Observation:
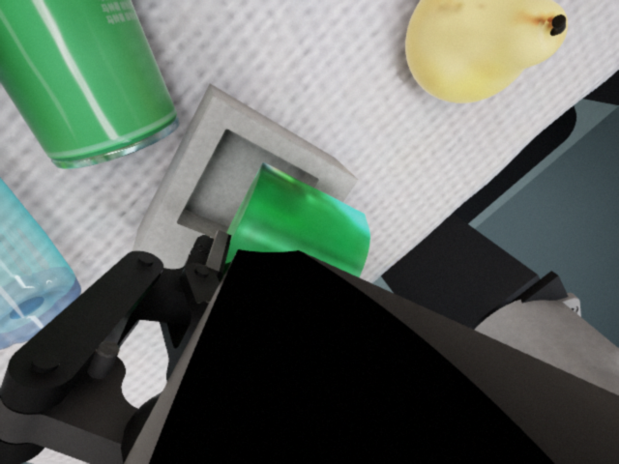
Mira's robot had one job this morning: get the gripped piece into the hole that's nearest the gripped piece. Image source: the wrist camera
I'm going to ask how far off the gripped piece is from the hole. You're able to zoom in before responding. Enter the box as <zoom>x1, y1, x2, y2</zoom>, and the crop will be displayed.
<zoom>70, 60, 390, 380</zoom>
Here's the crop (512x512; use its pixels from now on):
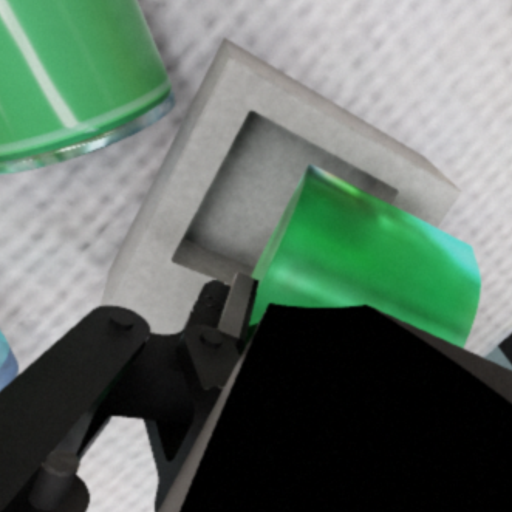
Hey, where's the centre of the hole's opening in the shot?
(287, 225)
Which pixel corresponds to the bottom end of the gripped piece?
(350, 278)
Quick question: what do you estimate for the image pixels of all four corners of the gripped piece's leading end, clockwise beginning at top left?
(309, 163), (473, 246), (384, 371), (233, 308)
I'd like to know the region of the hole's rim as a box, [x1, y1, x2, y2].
[170, 109, 399, 318]
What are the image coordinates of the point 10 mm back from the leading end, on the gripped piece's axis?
(350, 293)
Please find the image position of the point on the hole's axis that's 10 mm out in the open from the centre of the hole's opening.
(291, 236)
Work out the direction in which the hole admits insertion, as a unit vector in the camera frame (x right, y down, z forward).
[-0.27, -0.47, 0.84]
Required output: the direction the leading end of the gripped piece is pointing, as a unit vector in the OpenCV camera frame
[-0.03, -0.51, 0.86]
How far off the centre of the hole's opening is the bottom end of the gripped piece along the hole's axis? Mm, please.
28.6 mm
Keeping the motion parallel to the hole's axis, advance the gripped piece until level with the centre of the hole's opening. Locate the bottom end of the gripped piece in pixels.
(334, 243)
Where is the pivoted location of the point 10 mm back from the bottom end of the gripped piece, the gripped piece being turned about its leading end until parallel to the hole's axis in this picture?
(357, 292)
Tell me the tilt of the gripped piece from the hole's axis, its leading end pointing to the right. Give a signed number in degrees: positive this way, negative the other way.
14
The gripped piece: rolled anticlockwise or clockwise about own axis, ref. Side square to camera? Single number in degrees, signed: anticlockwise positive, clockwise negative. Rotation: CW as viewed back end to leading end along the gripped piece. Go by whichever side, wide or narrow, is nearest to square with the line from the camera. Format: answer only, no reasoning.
-26
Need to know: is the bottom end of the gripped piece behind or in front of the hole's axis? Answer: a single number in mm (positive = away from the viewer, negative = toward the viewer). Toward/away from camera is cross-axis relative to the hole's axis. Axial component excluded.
14.4
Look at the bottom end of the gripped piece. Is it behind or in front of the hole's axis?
Behind
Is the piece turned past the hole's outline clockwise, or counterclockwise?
counterclockwise
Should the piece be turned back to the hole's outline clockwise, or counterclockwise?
clockwise
